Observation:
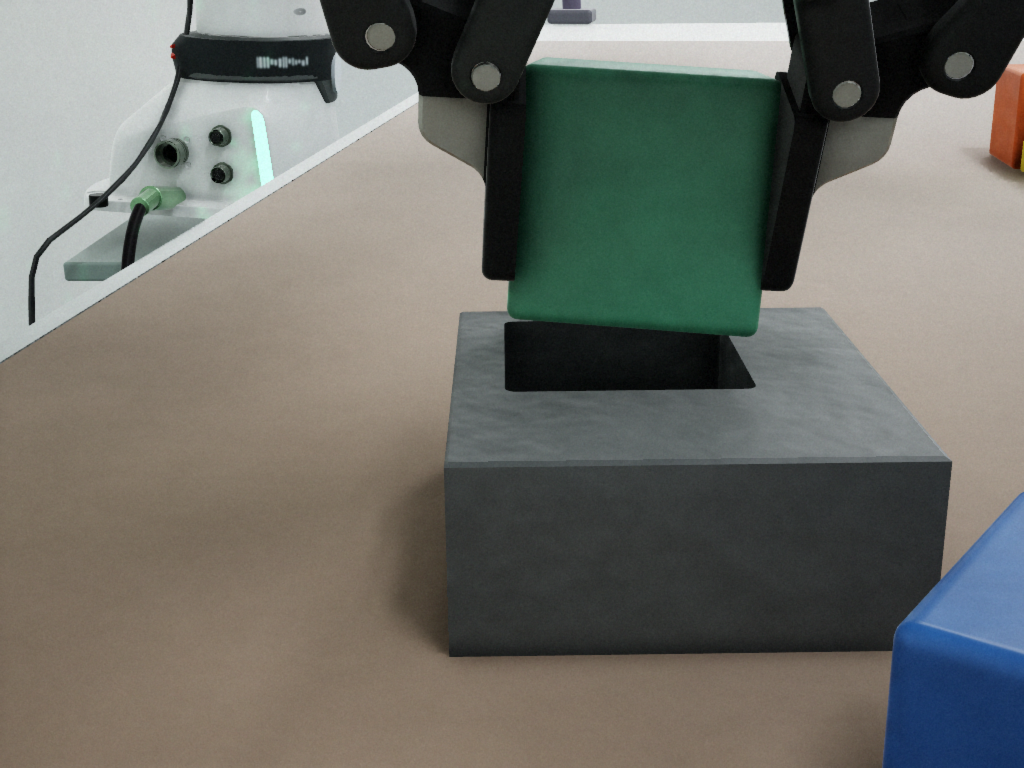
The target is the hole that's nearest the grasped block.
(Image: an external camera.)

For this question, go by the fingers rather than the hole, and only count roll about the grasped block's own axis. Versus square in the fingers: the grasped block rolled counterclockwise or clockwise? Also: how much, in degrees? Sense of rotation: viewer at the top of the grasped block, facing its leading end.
6 degrees clockwise
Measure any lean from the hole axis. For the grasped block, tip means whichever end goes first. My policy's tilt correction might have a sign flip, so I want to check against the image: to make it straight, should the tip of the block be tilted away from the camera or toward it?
The tip should be tilted away from the camera.
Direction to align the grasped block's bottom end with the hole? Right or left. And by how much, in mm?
2.0 mm left
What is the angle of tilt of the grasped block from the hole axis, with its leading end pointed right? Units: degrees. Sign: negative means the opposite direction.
-4
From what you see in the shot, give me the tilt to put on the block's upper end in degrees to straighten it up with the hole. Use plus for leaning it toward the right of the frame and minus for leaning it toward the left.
-4°
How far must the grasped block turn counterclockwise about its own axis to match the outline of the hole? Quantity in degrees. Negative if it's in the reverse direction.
5
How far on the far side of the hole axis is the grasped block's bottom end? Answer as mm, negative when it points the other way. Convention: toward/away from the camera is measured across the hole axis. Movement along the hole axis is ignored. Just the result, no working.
0.6
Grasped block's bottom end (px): x=630, y=304
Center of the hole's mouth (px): x=620, y=352
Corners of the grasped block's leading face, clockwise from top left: x=524, y=275, x=738, y=291, x=757, y=340, x=505, y=320
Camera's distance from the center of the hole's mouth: 29.6 cm
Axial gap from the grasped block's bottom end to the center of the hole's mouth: 10.5 mm
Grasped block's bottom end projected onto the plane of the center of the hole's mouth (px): x=629, y=351
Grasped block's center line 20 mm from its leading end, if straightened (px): x=632, y=212
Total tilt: 5 degrees
